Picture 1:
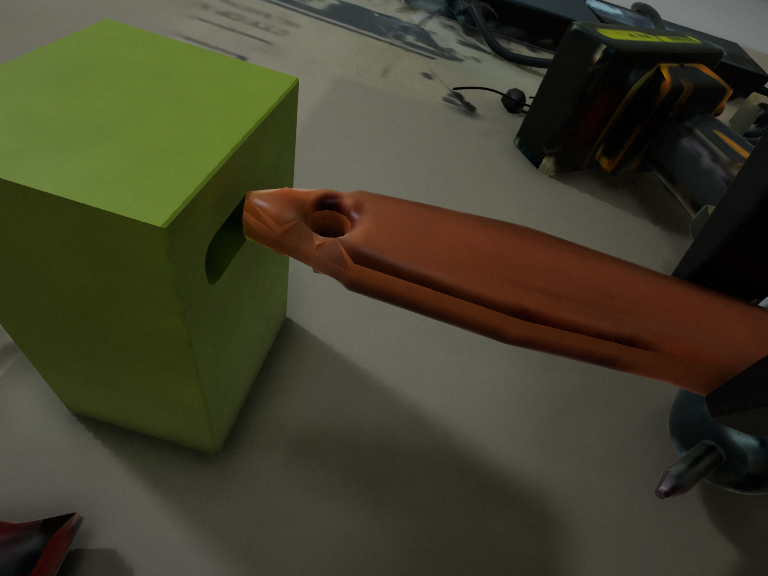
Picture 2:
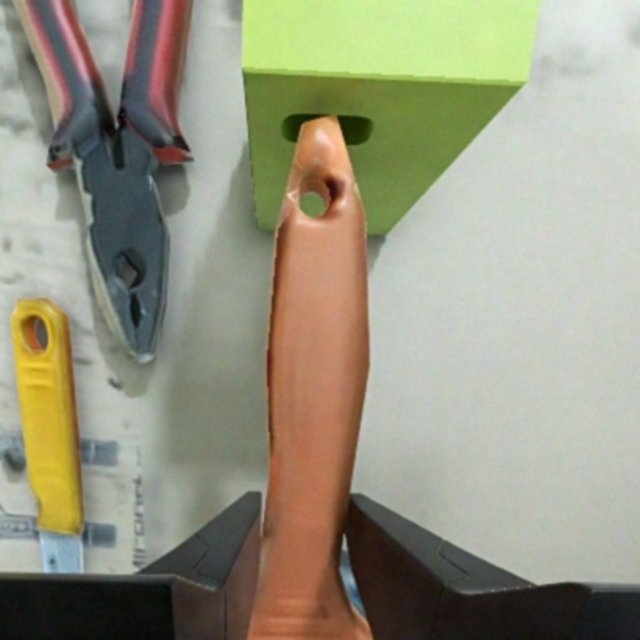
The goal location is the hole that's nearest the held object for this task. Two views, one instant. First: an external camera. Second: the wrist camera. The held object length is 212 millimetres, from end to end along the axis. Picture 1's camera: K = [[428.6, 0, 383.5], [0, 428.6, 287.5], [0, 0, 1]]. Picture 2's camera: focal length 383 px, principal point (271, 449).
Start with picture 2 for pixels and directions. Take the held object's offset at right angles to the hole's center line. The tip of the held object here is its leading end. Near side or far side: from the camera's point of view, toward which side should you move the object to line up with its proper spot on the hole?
Far side
